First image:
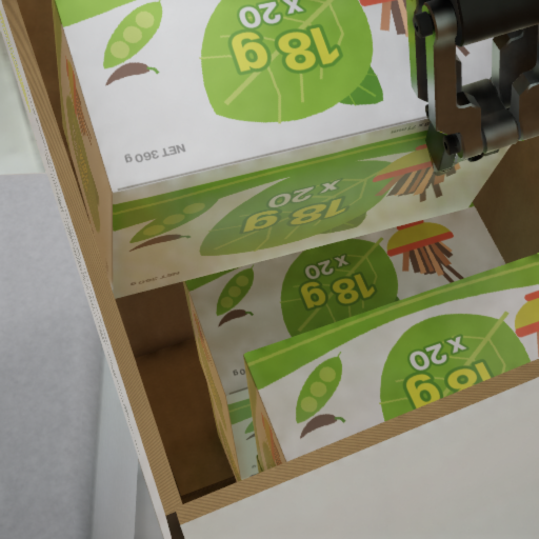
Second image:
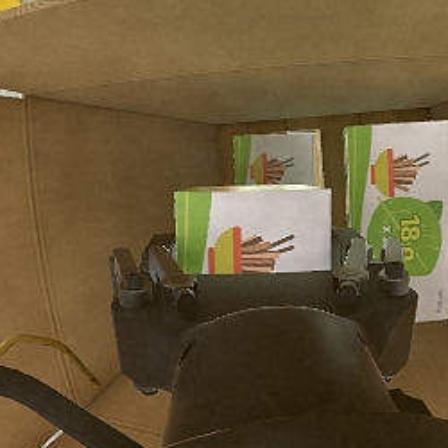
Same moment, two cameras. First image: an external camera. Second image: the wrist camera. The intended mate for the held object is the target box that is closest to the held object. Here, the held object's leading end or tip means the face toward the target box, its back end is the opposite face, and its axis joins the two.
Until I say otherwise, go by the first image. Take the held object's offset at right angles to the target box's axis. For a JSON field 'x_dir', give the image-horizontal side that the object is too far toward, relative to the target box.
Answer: left
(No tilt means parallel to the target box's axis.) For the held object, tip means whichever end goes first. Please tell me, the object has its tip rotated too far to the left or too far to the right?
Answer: Too far to the left.
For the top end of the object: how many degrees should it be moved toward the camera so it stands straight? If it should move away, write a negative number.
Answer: -12.2°
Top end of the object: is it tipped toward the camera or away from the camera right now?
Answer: toward
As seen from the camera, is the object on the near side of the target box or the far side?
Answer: near
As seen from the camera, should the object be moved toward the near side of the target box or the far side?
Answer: far
